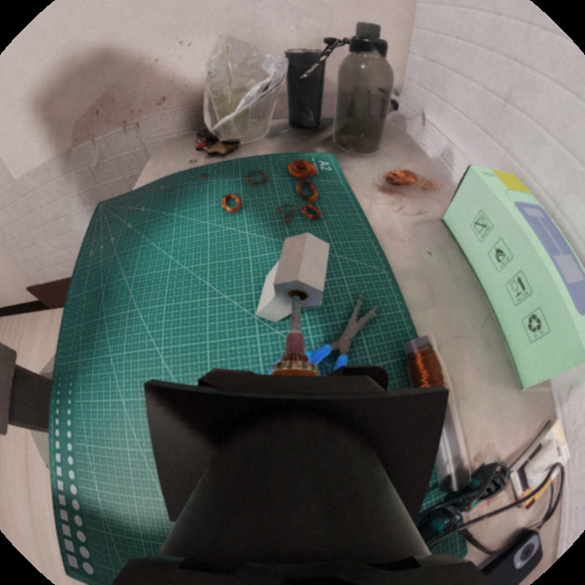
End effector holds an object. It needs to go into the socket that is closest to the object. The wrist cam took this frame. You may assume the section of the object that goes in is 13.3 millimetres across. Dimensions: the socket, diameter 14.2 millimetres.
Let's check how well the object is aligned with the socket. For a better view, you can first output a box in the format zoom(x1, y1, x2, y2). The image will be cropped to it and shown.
zoom(230, 280, 330, 380)
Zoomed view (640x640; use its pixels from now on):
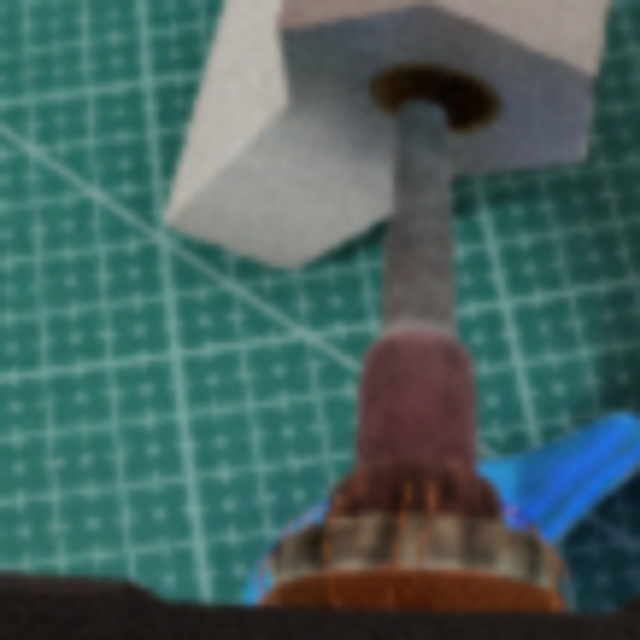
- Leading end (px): (421, 110)
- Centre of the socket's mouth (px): (435, 99)
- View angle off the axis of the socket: 61 degrees
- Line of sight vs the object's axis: 61 degrees
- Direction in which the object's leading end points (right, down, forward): [0.02, -0.87, 0.50]
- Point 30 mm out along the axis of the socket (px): (390, 318)
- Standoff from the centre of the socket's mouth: 5 mm
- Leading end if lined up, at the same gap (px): (428, 134)
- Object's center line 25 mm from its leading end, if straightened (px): (383, 298)
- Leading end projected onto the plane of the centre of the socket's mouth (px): (429, 74)
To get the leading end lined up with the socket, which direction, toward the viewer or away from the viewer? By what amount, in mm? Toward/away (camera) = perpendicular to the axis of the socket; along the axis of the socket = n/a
6 mm away
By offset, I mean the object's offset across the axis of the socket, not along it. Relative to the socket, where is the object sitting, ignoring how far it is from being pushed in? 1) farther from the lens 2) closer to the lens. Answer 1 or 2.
2
